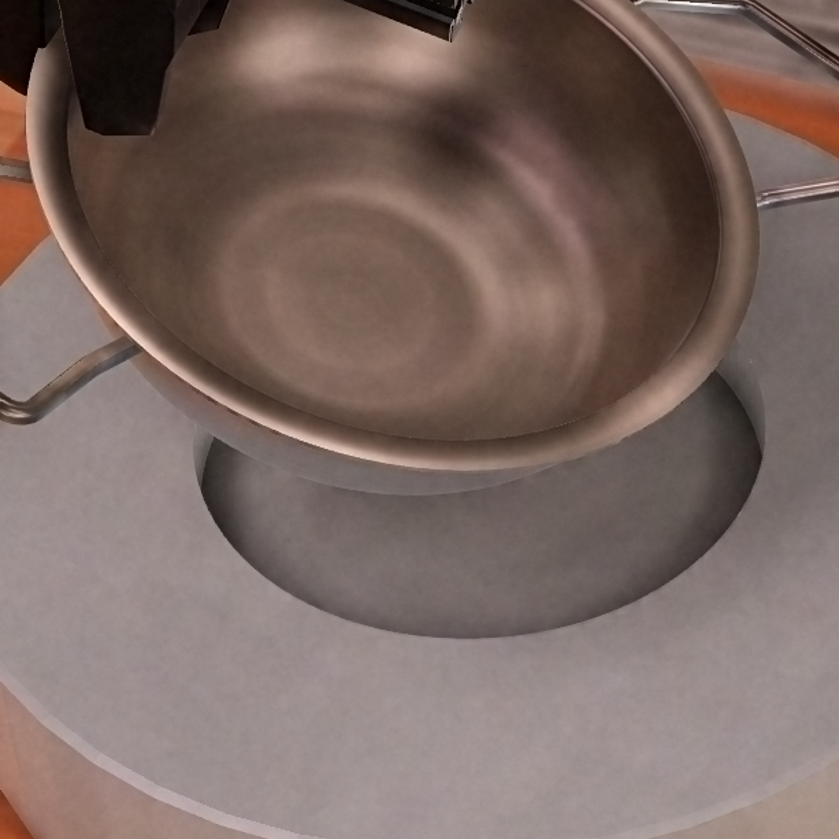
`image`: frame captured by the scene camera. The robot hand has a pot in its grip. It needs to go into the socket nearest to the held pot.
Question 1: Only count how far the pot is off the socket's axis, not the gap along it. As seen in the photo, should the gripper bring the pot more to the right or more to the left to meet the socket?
It should bring it more to the right.

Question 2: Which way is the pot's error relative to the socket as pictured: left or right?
Left

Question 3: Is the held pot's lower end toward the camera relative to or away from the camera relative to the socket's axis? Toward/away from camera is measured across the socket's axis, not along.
away

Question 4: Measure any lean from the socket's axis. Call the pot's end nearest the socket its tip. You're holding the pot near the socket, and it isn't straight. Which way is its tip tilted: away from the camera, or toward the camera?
away

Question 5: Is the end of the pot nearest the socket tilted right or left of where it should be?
left

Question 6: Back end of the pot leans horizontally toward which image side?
Right
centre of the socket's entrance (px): (478, 423)
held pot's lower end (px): (350, 305)
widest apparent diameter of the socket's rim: 572 px
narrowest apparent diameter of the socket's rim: 404 px
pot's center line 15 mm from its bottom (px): (375, 234)
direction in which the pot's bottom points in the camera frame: [-0.26, 0.57, 0.78]
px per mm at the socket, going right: 7.4
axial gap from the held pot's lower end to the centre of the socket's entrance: 17.1 mm
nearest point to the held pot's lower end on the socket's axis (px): (472, 331)
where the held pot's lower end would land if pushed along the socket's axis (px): (358, 397)
